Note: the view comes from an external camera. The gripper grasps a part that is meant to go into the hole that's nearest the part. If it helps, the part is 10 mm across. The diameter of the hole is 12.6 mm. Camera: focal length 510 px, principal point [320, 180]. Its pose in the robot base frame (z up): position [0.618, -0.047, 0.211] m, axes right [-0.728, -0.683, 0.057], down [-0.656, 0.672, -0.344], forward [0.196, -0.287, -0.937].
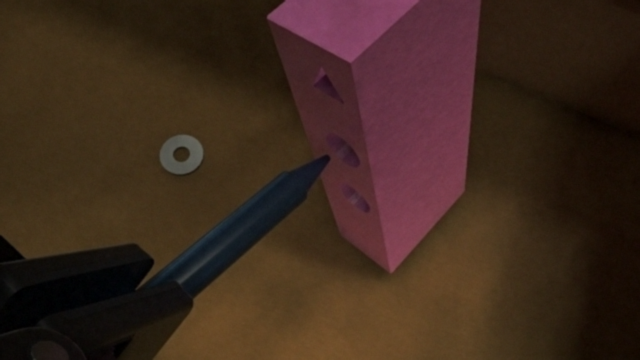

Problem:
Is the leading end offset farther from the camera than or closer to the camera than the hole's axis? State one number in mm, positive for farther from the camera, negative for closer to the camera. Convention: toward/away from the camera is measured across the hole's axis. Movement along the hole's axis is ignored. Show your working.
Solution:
Leading end at [328, 156], hole at [342, 150]
Gap along the axis ≈ 2.9 mm
Pushed straight in, it lands at [335, 150]
Its miss has a component of 5.2 px farther from the camera
Scale that way ≈ 1.26 px/mm
Offset = 5.2 / 1.26 = 4.1 mm
Final answer: 4.1
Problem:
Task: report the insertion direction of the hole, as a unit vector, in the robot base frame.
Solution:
[0.00, -1.00, 0.00]
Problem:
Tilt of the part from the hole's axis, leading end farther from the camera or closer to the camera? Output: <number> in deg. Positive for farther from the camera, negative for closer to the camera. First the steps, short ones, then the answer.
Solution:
If it were straight, the part would be seen about 71° from end-on
It's seen about 58° from end-on
Its back end leans 71 - 58 = 13° closer to the camera, so its leading end points farther from the camera
Final answer: 13
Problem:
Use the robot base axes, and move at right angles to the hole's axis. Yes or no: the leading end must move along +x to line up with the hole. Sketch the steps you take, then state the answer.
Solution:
Move down in the image ≈ 1.5 mm, along [-0.98, 0.00, -0.22]
Move farther from the camera ≈ -4.1 mm, along [0.22, 0.00, -0.98]
x: 1.5 × -0.98 + -4.1 × 0.22 = -2.4 mm
Final answer: no
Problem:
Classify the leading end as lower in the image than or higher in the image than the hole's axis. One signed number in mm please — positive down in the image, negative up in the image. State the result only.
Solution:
-1.5
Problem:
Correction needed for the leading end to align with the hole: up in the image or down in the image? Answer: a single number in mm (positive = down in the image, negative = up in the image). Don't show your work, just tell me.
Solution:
1.5
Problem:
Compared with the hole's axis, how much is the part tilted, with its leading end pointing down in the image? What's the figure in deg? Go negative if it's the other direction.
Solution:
3
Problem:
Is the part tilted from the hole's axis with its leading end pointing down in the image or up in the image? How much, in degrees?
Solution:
3 deg down
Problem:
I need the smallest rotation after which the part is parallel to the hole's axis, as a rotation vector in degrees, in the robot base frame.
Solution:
[-13, 0, 0]
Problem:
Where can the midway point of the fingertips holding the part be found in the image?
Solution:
[143, 306]
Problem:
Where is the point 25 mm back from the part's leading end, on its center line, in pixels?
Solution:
[265, 210]
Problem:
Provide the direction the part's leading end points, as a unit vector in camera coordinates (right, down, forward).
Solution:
[0.66, -0.57, 0.49]
